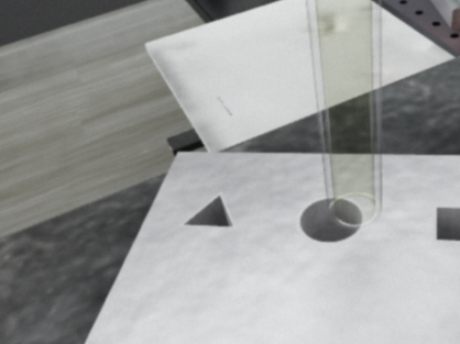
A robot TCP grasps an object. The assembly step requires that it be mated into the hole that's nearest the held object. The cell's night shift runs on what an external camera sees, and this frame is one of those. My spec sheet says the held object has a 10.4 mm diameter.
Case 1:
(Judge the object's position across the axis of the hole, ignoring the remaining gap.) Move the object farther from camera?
Yes
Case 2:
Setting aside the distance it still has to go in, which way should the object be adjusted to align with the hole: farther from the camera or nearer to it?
Farther
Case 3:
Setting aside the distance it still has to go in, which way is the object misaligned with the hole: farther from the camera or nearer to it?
Nearer
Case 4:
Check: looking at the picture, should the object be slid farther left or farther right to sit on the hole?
Farther left
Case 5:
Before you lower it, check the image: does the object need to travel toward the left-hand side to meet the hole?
Yes
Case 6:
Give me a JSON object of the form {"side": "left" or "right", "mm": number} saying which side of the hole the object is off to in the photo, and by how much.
{"side": "right", "mm": 5.0}
